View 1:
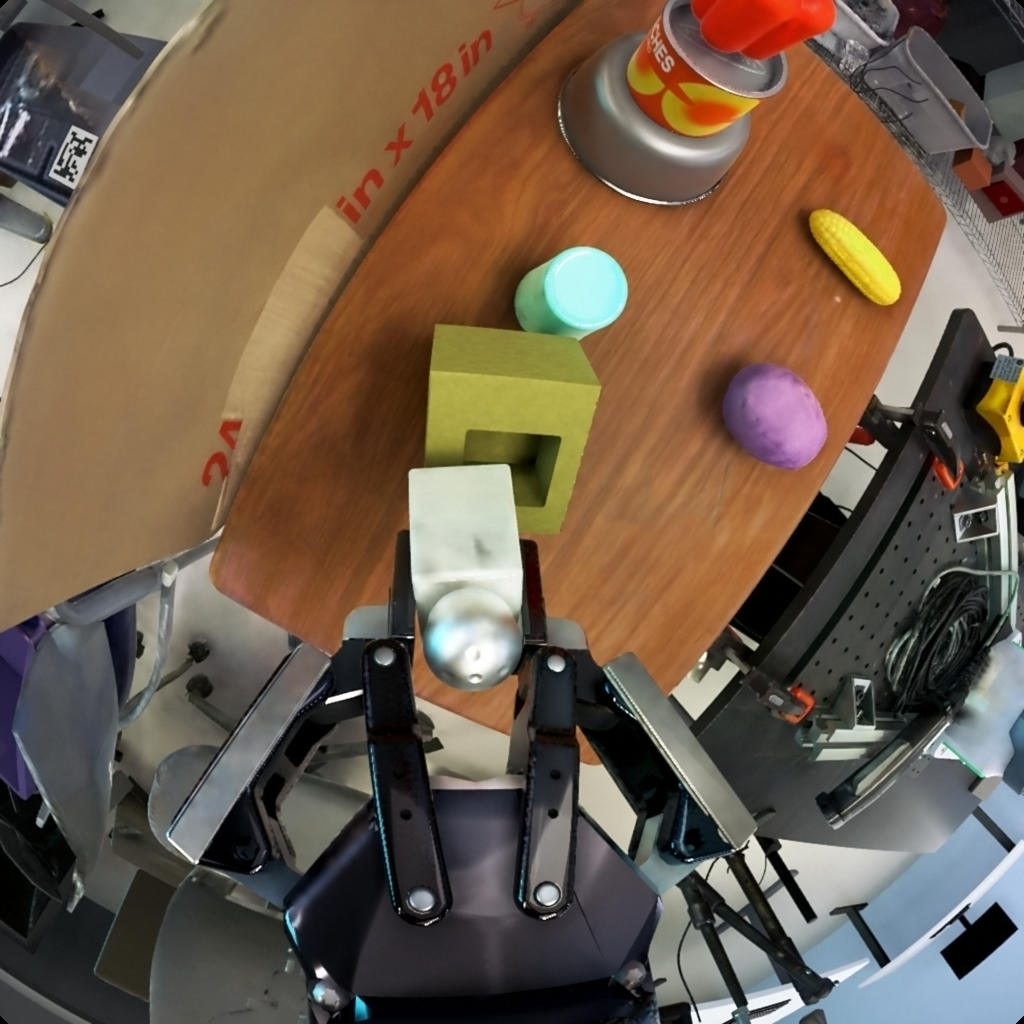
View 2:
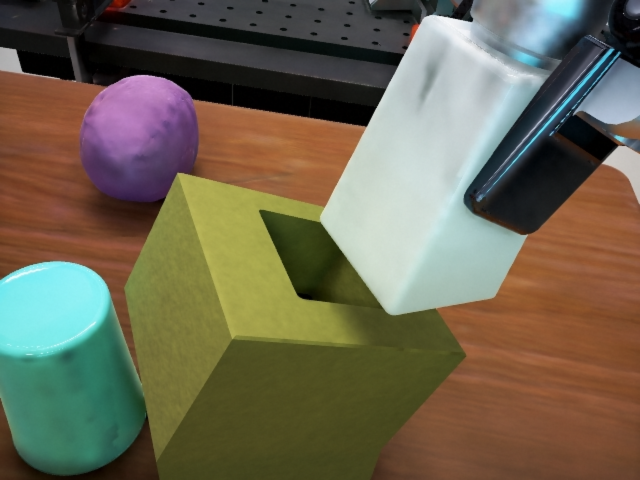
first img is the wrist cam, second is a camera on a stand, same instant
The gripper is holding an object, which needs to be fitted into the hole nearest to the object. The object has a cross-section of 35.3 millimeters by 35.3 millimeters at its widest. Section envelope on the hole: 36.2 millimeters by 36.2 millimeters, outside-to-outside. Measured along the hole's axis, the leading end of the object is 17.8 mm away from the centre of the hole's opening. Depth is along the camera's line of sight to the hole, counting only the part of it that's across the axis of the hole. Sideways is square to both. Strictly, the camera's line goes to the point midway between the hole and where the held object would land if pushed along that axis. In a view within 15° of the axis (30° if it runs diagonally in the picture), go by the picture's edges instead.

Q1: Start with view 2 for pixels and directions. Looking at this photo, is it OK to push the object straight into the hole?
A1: Not yet. Tilt the object's tail end 8° to the right and 8° further from the camera, pivoting on its leading end. Turn it 7° clockwise, as seen from its tail end. Move the object 16.4 mm to the left and 9.2 mm further from the camera. Then push it straight in.
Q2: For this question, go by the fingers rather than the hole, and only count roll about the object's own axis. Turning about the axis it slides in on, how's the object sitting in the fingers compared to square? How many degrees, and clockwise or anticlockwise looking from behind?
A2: 9 degrees anticlockwise
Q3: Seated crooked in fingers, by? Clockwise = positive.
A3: -9°
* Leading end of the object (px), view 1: (461,508)
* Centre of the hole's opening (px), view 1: (508,471)
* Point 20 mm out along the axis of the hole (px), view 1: (512,505)
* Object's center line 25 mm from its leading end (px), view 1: (464,548)
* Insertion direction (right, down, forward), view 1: [-0.09, -0.67, 0.73]
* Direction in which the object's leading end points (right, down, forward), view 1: [-0.12, -0.52, 0.85]
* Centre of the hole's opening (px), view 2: (330,259)
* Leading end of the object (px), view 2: (405,259)
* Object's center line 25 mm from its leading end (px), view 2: (447,179)
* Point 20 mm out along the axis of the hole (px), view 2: (366,205)
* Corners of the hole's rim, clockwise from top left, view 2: (257,208), (354,229), (404,311), (298,298)
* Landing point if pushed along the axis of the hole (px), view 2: (369,307)
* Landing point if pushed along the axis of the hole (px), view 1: (460,478)
